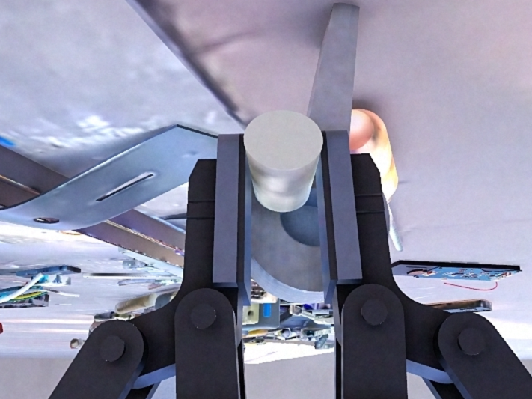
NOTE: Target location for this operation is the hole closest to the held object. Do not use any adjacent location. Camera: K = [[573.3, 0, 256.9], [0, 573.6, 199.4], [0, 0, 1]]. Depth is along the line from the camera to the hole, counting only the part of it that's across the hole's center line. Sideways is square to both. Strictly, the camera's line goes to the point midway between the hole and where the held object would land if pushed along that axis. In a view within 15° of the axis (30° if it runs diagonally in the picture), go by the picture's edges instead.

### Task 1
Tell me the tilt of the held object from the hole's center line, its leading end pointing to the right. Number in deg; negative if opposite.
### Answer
+4

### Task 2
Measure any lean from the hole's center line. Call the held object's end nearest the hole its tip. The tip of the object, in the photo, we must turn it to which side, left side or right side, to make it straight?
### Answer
left

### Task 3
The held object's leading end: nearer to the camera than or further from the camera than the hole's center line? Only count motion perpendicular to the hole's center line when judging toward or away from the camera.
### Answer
Further

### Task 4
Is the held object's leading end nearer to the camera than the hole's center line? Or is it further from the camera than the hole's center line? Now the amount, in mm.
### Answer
2.4 mm further
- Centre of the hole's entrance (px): [315, 216]
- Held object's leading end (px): [281, 190]
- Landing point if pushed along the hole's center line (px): [281, 193]
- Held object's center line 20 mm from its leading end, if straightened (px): [288, 167]
